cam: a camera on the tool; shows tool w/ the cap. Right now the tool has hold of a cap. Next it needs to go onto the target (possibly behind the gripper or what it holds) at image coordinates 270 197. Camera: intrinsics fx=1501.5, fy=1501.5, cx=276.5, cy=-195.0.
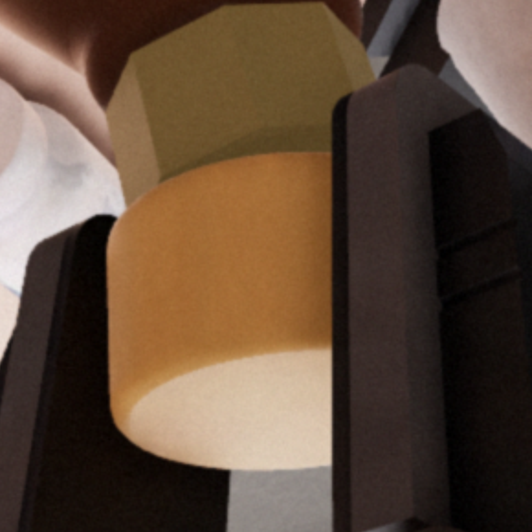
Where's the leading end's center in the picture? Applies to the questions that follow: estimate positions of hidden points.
(280, 229)
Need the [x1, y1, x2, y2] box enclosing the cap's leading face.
[106, 145, 452, 300]
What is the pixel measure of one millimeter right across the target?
11.0
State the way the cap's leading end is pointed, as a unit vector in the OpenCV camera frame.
[-0.07, -0.75, 0.66]
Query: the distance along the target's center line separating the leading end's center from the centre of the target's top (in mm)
3.4
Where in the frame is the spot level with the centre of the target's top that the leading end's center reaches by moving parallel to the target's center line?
(270, 195)
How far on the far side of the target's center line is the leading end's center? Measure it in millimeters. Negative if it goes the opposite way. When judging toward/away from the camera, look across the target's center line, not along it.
-0.3
